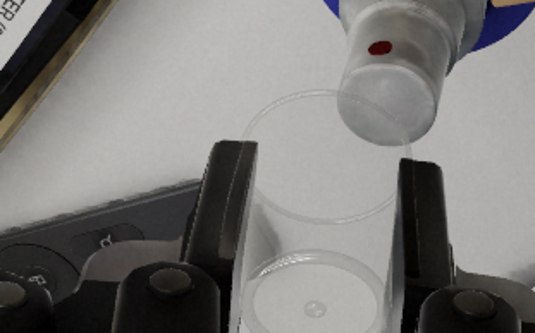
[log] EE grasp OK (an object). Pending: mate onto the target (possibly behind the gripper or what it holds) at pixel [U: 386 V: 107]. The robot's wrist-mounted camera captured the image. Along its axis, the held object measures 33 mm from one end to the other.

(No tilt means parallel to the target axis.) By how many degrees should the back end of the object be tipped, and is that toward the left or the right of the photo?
8°, toward the left.

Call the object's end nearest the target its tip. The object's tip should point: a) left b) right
b

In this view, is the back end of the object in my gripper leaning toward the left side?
No

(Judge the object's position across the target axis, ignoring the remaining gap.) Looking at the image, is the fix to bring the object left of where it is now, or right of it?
The fix is to bring it right.

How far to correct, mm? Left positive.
-7 mm

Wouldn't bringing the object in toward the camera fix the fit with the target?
No

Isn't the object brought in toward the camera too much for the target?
Yes

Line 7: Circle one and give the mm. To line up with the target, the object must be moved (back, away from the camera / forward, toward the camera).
Back, away from the camera, 1 mm
